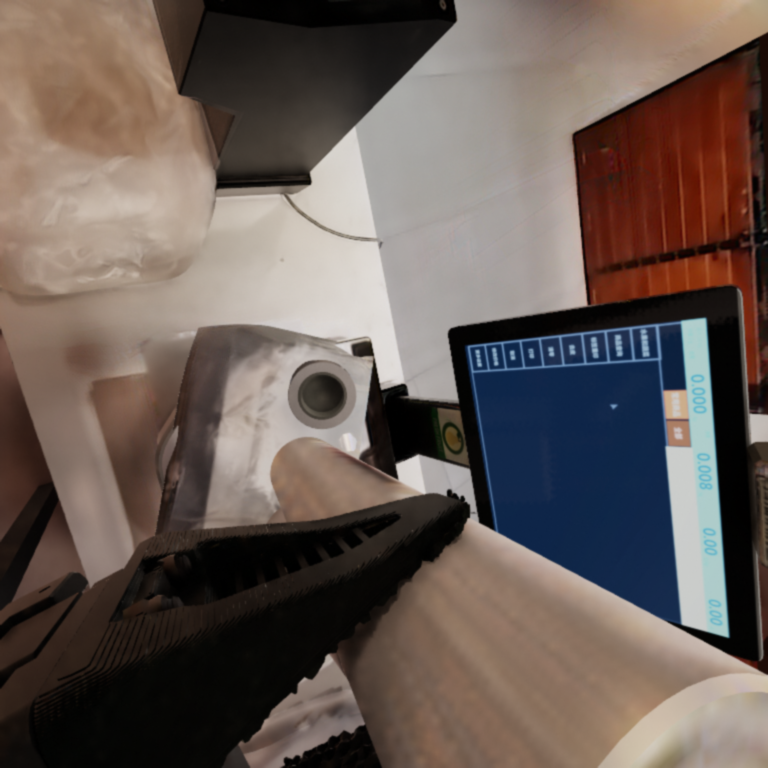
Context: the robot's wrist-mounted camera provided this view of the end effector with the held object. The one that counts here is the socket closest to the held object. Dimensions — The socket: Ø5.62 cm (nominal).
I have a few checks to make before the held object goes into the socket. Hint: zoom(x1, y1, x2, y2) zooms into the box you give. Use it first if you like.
zoom(130, 310, 440, 620)
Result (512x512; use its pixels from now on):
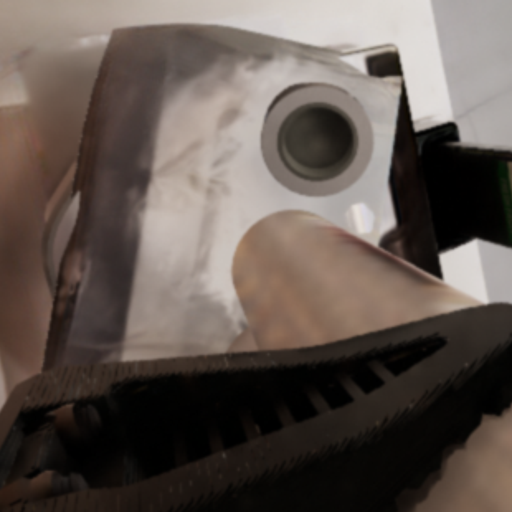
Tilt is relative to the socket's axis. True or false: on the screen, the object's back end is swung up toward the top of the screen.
True
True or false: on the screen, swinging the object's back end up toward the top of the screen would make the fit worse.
True
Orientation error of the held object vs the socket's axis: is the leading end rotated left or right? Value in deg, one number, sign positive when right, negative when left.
-11
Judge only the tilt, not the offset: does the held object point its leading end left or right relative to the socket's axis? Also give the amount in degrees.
left, 11°
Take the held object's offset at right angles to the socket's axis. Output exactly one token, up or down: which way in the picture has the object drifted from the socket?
down
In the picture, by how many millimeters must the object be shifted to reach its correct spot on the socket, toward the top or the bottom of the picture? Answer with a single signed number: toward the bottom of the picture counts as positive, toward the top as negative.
-22.4 mm
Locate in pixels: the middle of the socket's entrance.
[318, 142]
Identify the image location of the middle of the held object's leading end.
[289, 265]
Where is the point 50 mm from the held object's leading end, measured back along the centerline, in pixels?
[308, 286]
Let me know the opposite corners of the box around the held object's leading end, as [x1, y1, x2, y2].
[231, 209, 345, 322]
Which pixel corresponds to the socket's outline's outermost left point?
[281, 142]
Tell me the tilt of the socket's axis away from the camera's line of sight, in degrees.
9°
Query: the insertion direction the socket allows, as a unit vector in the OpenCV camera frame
[-0.14, -0.13, 0.98]
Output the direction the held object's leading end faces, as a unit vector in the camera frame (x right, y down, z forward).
[-0.33, 0.02, 0.94]
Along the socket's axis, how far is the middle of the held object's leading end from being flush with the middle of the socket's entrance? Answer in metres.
Can't tell exactly from nearly end-on: probably 0.2040 to 0.2600 m. A side view would settle it.
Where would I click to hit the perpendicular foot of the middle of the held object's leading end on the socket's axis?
[318, 217]
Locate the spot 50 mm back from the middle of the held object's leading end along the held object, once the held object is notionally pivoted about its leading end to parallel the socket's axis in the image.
[285, 306]
